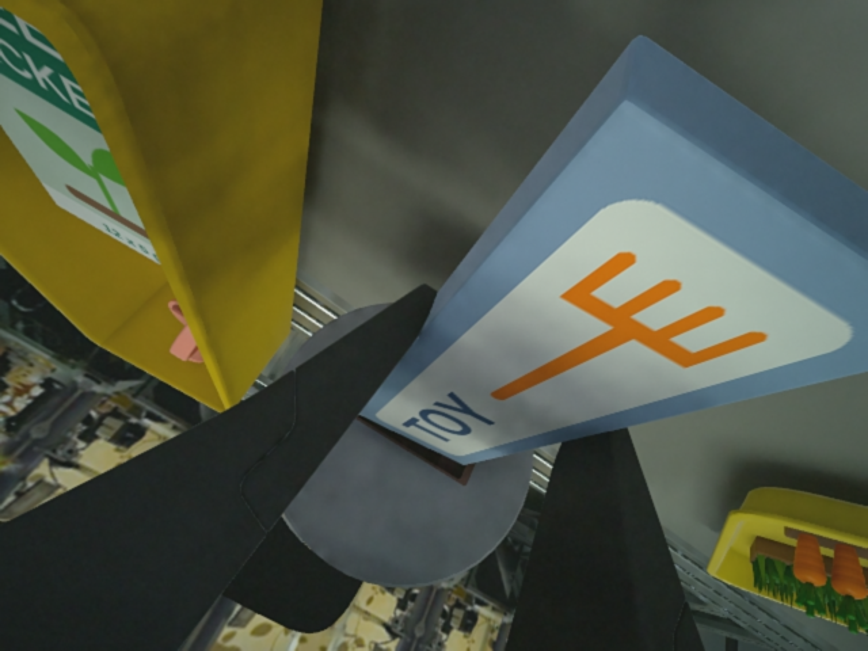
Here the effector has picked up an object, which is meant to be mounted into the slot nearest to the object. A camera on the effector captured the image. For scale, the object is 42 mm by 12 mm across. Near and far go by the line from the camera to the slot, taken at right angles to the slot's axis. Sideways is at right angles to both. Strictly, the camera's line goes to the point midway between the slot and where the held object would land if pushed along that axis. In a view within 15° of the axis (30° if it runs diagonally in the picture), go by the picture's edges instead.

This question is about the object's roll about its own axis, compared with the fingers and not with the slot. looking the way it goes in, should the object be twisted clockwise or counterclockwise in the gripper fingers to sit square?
clockwise

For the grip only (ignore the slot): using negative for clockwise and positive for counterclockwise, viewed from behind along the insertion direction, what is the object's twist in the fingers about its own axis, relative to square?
5°

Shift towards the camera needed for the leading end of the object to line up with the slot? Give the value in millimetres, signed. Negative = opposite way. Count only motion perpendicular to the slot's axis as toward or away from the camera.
0

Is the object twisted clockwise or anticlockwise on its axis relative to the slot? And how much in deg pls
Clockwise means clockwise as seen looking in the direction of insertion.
6° anticlockwise

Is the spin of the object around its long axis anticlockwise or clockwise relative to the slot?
anticlockwise

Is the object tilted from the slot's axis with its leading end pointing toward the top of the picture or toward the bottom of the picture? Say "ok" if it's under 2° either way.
ok

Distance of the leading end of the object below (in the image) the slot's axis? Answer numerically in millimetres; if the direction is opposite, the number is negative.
0
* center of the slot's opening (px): (414, 426)
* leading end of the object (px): (416, 423)
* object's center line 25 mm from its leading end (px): (443, 407)
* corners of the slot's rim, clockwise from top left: (371, 373), (476, 440), (459, 480), (347, 410)
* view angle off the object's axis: 21°
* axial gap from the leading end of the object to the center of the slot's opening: 3 mm
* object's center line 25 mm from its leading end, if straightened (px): (443, 407)
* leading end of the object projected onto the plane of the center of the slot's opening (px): (413, 425)
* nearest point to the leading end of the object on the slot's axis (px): (417, 424)
